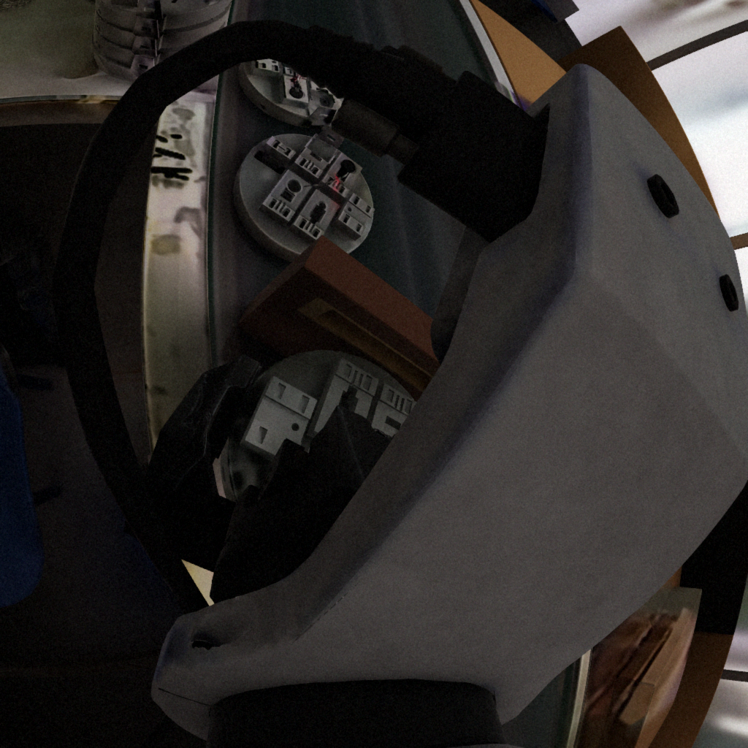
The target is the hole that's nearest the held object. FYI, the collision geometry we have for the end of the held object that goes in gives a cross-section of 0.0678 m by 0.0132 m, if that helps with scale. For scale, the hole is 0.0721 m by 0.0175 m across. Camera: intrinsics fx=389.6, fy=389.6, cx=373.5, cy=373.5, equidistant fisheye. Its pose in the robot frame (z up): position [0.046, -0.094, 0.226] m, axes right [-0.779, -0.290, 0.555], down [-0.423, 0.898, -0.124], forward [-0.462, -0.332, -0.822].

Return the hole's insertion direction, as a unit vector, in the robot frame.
[-0.06, -1.00, 0.00]

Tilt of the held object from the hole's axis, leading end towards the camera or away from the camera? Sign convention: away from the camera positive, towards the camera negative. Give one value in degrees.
14

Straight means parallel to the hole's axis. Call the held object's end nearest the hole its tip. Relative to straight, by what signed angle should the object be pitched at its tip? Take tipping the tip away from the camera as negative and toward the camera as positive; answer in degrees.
+14°

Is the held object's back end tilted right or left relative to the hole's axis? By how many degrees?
4° right

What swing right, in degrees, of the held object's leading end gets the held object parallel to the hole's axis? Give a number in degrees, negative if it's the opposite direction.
4

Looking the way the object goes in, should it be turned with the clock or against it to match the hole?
With it

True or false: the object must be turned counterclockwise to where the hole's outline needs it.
False

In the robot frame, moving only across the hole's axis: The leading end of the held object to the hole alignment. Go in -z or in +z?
+z

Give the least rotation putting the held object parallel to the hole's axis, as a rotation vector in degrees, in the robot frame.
[-14, 1, 3]

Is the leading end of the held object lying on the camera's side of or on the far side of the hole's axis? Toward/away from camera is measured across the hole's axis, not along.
far side

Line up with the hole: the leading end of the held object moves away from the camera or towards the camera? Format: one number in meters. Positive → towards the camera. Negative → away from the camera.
0.0148

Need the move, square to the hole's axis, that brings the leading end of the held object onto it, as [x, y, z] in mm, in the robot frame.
[5.0, -0.3, 14.0]

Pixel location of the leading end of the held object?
(371, 370)

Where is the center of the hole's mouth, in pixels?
(382, 353)

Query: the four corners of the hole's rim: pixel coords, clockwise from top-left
(313, 318), (331, 308), (445, 387), (422, 390)

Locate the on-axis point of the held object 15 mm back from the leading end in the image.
(363, 394)

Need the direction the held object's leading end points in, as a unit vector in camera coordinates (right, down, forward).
[0.24, -0.79, 0.57]

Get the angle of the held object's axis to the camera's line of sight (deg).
55

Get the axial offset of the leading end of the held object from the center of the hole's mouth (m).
0.0042

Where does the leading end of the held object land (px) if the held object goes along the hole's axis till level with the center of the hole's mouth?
(374, 363)
